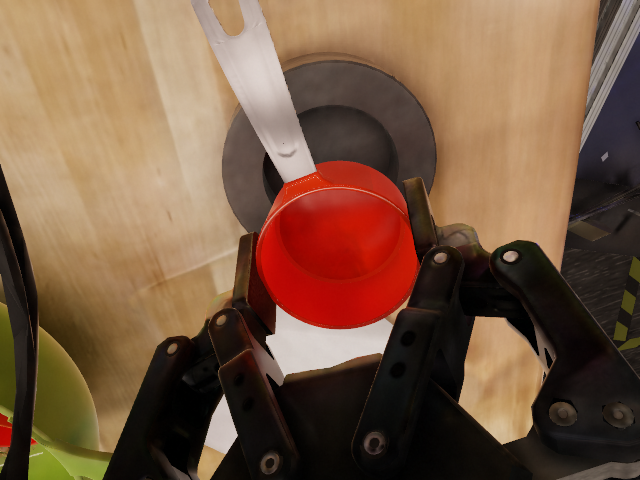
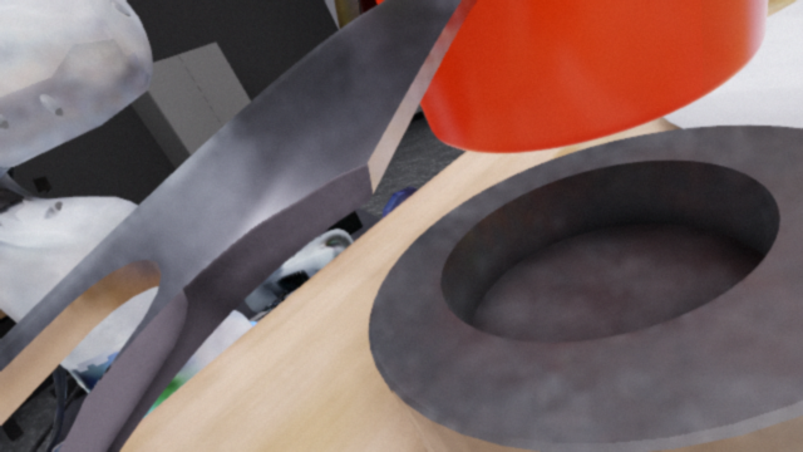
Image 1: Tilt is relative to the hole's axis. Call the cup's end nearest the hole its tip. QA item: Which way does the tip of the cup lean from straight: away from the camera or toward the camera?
The tip leans 5° away from the camera.
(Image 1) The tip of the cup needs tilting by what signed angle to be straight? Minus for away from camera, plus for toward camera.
+5°
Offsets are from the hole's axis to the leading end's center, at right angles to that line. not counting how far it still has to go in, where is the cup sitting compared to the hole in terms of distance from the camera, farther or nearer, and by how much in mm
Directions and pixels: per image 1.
farther, 11.9 mm
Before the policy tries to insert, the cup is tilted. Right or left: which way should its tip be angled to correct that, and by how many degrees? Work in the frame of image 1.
Left, 8 degrees
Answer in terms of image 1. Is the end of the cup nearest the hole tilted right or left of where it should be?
right
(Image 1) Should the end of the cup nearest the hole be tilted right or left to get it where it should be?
left
